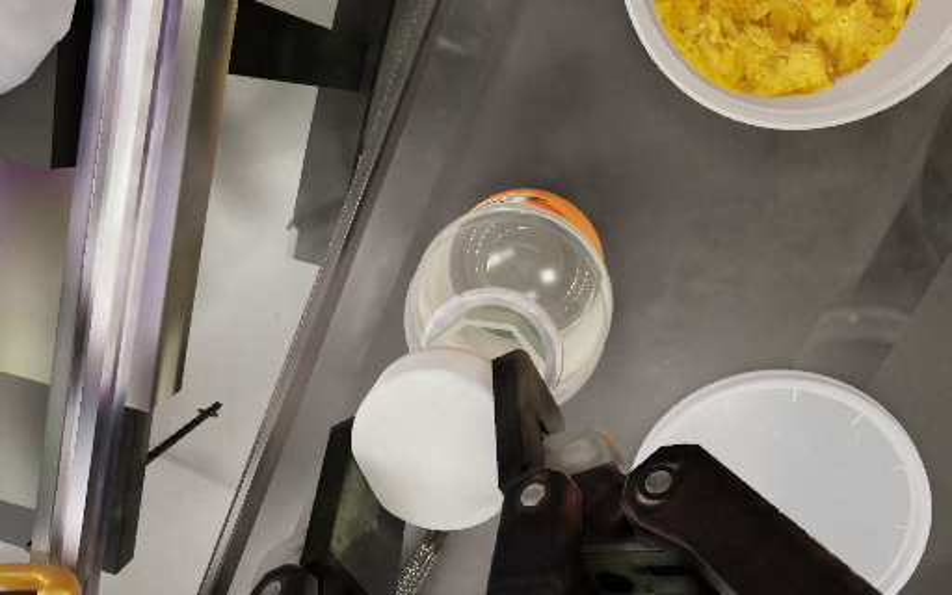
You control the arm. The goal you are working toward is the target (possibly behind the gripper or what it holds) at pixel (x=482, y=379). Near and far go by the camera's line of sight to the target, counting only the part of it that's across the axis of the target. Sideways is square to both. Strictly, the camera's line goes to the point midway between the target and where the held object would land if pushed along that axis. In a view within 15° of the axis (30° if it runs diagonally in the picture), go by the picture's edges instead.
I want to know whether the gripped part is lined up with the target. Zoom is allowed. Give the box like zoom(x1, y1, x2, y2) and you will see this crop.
zoom(310, 275, 630, 595)
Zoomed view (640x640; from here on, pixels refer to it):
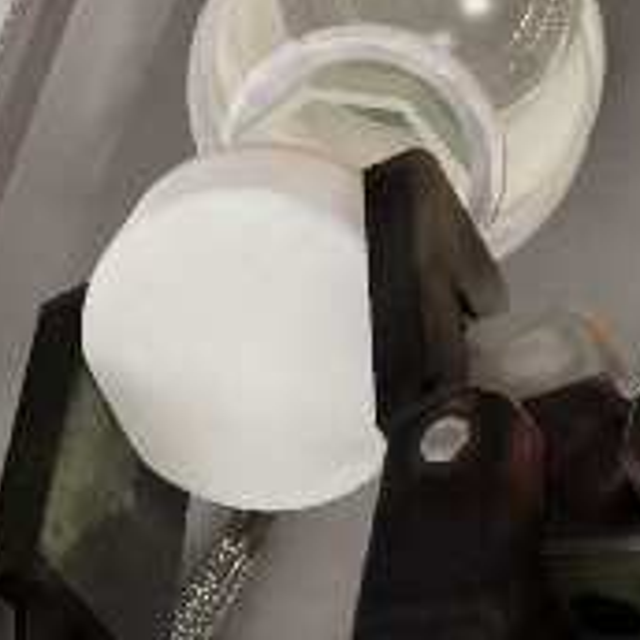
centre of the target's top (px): [344, 209]
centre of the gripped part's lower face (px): [276, 296]
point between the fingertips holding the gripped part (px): [273, 279]
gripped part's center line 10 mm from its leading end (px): [256, 339]
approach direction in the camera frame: [0.13, -0.22, 0.97]
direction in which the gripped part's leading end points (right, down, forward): [0.16, -0.26, 0.95]
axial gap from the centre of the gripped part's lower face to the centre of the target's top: 14 mm
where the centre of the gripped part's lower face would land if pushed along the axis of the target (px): [296, 249]
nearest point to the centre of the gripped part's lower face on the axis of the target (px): [328, 254]

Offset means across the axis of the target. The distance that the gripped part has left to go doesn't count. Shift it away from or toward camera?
Toward

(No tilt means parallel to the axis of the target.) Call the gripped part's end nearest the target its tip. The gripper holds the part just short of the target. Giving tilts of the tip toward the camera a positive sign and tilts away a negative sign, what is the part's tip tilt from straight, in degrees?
+3°

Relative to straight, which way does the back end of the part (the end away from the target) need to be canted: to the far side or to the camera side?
Camera side

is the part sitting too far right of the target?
no

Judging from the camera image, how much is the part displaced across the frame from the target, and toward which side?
3 mm toward the left
